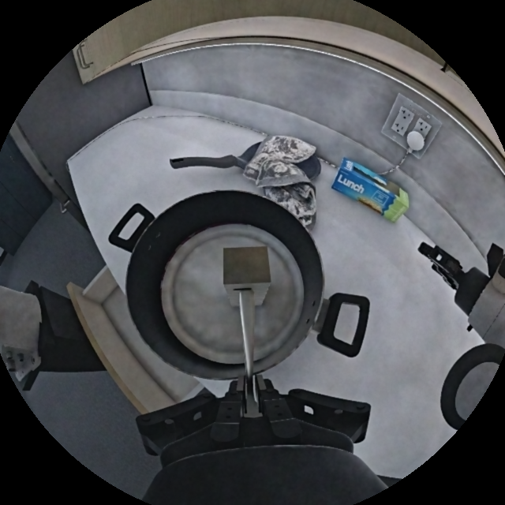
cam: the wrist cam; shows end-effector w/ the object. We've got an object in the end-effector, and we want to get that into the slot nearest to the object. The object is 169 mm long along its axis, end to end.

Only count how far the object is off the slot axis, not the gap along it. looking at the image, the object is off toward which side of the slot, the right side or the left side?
the right side

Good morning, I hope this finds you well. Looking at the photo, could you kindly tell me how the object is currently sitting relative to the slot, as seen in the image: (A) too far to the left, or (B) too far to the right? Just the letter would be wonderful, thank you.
B

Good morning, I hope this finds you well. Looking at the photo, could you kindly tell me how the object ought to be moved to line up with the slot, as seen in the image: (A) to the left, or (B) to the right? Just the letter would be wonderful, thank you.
A

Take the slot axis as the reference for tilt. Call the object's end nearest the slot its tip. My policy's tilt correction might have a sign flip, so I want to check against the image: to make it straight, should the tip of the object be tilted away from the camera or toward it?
The tip should be tilted away from the camera.

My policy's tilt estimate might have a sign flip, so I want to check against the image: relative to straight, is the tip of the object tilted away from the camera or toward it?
The tip is tilted toward the camera.
